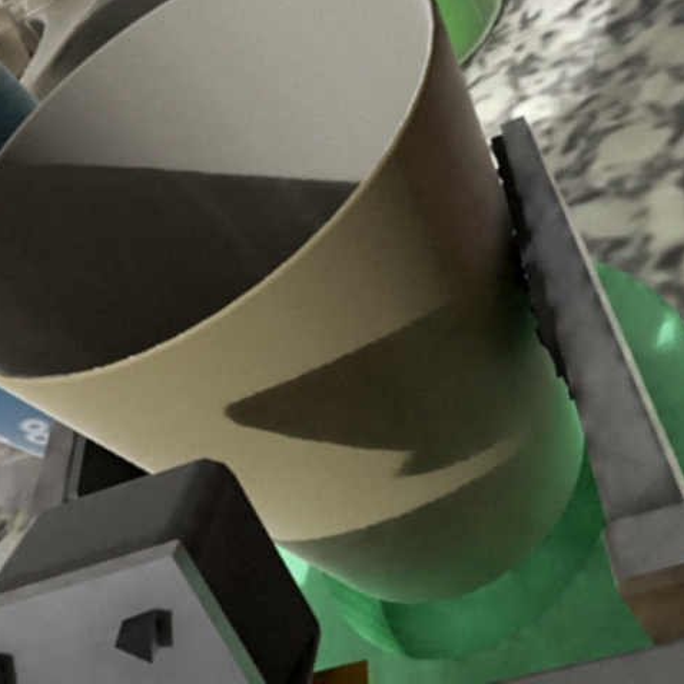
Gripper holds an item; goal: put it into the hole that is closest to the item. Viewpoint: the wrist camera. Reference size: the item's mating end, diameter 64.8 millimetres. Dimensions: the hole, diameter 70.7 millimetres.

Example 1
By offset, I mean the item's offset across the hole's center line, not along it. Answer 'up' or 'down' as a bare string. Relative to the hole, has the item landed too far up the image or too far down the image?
up

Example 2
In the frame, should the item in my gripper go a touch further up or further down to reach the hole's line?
down

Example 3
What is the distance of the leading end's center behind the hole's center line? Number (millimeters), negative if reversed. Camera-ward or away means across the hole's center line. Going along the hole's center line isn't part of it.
-0.4

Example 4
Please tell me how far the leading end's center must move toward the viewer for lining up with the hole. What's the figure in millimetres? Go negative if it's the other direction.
-0.4

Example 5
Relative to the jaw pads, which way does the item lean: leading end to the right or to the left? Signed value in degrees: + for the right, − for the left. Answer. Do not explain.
1.1

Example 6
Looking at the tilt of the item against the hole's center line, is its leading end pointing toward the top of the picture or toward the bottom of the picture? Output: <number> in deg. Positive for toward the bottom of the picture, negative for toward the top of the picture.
8.0

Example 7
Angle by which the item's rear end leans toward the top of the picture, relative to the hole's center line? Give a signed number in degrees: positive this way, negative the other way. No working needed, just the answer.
8.0

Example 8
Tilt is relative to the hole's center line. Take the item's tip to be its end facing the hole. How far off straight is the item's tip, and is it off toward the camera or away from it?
6.6°, away from the camera

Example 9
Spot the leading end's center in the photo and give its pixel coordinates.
(436, 457)

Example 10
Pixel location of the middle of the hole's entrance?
(453, 477)

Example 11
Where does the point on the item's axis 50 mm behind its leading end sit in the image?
(313, 309)

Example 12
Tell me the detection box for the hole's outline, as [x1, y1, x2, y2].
[317, 325, 618, 659]

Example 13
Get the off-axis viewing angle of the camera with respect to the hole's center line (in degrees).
43.1°

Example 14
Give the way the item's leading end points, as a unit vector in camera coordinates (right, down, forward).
[0.50, 0.64, 0.59]

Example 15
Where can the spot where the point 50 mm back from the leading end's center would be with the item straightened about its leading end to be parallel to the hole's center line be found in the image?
(270, 328)

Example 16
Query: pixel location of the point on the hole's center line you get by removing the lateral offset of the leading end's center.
(432, 461)

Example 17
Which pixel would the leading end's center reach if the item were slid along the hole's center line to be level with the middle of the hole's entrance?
(457, 474)

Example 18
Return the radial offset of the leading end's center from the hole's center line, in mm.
1.1 mm
